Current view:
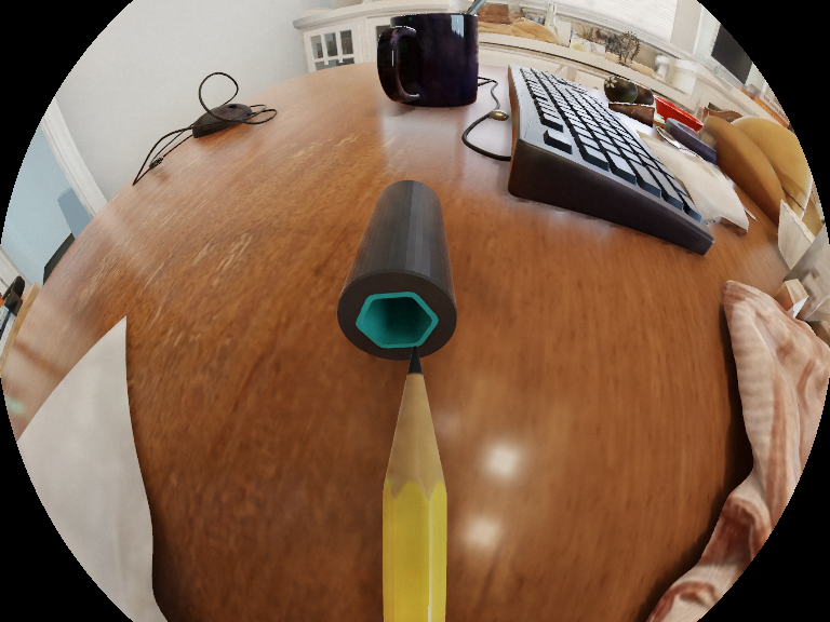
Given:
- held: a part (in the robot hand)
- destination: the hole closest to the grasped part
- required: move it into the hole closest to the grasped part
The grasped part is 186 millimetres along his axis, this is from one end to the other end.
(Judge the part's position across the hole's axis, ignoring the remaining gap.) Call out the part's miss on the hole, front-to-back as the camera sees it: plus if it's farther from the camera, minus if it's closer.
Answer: +1 mm

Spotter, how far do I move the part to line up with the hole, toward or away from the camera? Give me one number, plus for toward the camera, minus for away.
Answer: +1 mm

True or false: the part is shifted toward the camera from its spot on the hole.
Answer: False

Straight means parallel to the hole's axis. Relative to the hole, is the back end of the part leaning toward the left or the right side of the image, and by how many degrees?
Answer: Toward the right side, 2 degrees

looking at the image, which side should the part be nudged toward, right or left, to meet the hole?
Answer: left

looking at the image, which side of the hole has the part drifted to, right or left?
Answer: right

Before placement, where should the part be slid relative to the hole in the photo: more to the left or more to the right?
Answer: It should be slid more to the left.

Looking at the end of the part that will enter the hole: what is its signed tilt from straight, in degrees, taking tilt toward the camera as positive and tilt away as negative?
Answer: 20°
